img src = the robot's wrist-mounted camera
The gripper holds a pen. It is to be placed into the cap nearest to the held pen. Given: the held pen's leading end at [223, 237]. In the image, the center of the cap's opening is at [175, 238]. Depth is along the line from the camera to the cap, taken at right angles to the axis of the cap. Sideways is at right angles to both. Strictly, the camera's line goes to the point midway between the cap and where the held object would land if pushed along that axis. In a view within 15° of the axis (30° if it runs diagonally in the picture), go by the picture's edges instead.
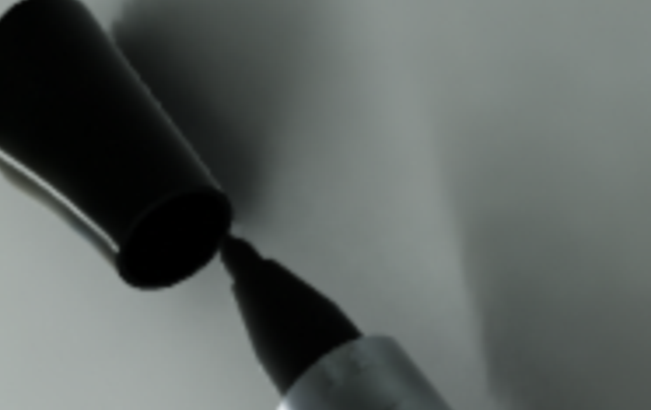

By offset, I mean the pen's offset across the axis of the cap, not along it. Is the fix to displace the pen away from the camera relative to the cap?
Yes
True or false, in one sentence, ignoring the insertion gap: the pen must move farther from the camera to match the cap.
True, it must move farther from the camera.
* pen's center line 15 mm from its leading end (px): [295, 331]
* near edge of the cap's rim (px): [151, 209]
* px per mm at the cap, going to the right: 8.5
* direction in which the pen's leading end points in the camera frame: [-0.56, -0.66, 0.51]
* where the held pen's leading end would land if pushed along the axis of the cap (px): [172, 175]
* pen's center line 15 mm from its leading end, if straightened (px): [295, 326]
